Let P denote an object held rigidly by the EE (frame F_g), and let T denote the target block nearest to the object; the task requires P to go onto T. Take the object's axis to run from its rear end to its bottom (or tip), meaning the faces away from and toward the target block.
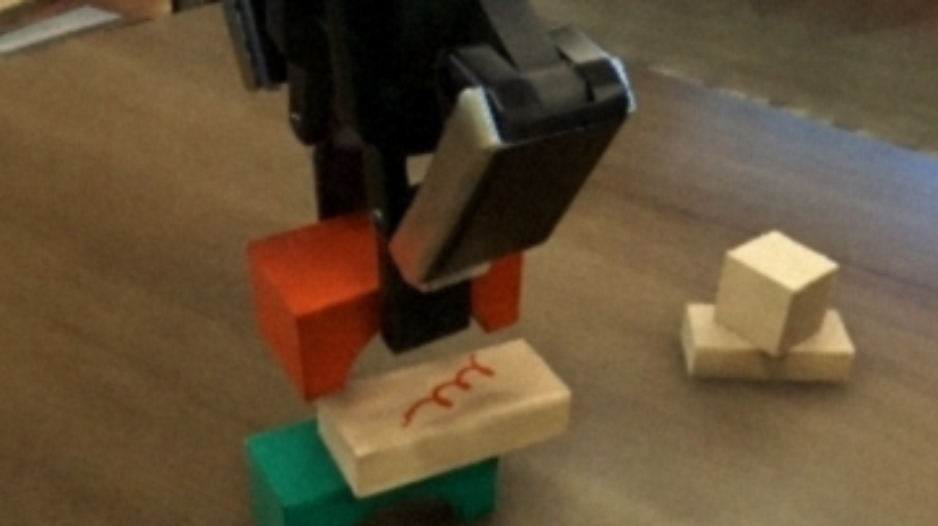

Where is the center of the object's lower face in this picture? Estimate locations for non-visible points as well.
(393, 326)
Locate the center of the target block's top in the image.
(447, 390)
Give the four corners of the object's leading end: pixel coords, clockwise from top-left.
(257, 331), (465, 261), (520, 322), (307, 405)
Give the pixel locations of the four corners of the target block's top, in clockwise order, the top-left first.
(314, 389), (523, 337), (573, 392), (356, 456)
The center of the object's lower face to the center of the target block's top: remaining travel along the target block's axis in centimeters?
1.3 cm
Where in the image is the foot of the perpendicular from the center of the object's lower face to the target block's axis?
(449, 352)
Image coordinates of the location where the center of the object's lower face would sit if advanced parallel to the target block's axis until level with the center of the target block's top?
(393, 365)
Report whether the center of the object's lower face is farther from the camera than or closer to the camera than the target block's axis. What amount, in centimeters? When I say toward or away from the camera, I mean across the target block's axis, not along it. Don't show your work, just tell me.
farther, 1.1 cm
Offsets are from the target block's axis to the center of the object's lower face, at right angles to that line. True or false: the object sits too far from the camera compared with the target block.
True
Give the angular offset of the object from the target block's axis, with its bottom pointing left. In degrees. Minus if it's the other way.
-2
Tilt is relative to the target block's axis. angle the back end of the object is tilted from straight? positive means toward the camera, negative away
+9°
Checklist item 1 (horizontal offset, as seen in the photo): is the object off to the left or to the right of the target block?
Left
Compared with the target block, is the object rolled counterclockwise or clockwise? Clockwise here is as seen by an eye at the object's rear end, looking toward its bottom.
counterclockwise
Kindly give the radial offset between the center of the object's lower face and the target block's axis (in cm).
1.8 cm
